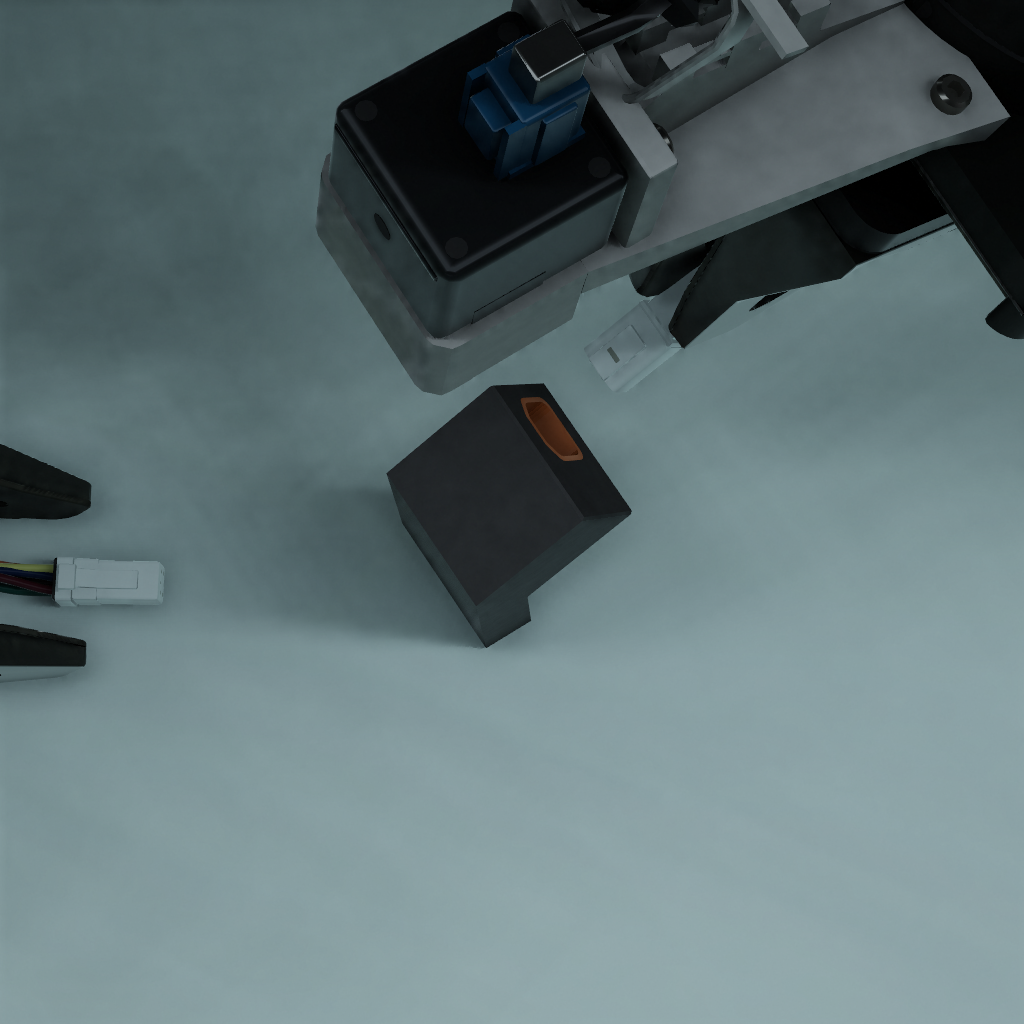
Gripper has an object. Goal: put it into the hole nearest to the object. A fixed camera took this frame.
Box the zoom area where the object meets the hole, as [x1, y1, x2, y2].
[480, 290, 720, 530]
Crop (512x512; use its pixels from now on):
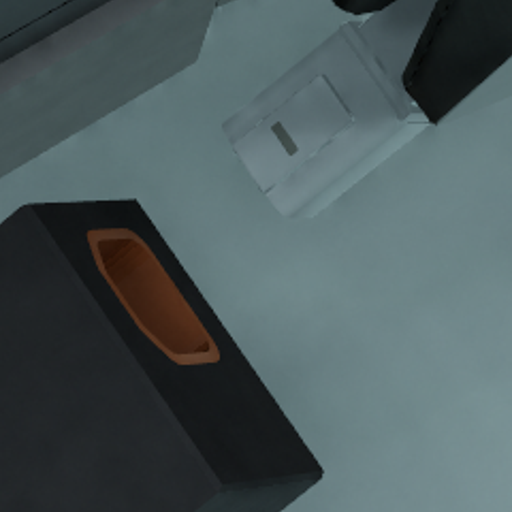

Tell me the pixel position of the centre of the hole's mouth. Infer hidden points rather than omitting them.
[153, 296]

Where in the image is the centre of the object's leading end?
[267, 170]

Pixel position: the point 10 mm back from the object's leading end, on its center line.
[358, 97]

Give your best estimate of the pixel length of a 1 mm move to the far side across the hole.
4.2

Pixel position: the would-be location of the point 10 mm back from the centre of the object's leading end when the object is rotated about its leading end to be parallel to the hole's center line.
[356, 96]

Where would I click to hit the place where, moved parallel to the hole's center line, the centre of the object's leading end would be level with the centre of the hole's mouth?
[140, 274]

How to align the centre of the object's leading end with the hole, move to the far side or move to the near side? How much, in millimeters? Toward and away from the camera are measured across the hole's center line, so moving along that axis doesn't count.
near side, 1 mm

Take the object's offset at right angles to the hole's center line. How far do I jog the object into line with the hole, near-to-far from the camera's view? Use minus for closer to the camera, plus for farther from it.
-1 mm

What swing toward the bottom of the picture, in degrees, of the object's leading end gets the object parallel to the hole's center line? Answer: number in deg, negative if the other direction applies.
1

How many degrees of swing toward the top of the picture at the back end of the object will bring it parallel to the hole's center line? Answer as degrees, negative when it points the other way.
1

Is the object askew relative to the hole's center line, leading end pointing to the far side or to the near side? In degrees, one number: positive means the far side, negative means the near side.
-1
